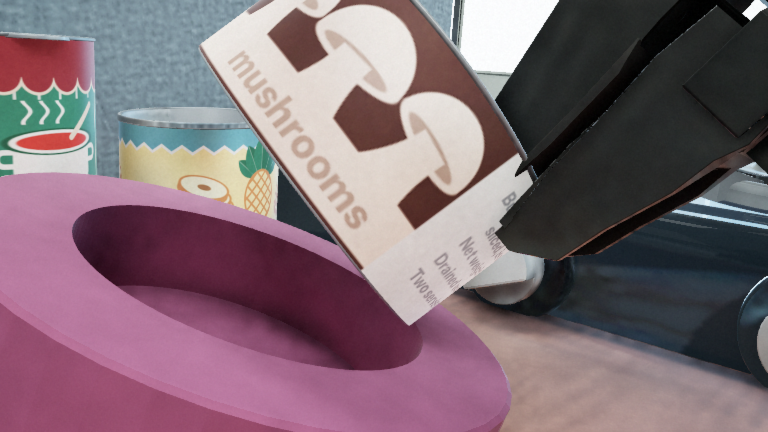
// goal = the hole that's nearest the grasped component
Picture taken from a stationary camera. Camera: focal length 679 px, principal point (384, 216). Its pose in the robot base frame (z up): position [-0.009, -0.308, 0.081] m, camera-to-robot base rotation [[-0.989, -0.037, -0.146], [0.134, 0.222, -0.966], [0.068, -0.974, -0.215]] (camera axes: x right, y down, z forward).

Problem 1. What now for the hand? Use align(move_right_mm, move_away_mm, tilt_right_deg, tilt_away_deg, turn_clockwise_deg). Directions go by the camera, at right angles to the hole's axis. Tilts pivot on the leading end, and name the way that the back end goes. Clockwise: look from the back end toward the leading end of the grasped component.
align(-2.3, -4.6, -31, -7, 0)

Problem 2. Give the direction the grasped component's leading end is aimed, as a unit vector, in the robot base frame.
[0.77, 0.06, -0.64]

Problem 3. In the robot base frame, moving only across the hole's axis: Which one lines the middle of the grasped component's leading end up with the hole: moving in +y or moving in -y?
+y

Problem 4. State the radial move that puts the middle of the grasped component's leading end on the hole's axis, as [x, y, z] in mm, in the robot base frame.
[2.5, 4.4, 0.8]

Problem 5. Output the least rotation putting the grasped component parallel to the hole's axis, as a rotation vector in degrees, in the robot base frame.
[-3, 32, -1]

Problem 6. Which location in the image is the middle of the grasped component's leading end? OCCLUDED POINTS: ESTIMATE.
(305, 190)

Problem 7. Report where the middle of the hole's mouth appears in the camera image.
(259, 276)

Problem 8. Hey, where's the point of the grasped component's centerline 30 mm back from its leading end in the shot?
(427, 97)

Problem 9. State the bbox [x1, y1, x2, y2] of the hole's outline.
[71, 205, 422, 370]

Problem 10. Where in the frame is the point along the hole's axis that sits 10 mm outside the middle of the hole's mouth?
(277, 228)

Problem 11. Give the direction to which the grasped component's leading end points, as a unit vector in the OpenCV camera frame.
[-0.79, 0.61, -0.03]

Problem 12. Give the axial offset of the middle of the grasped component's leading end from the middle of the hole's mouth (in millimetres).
18 mm

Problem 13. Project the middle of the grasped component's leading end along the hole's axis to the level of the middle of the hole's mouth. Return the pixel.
(272, 273)
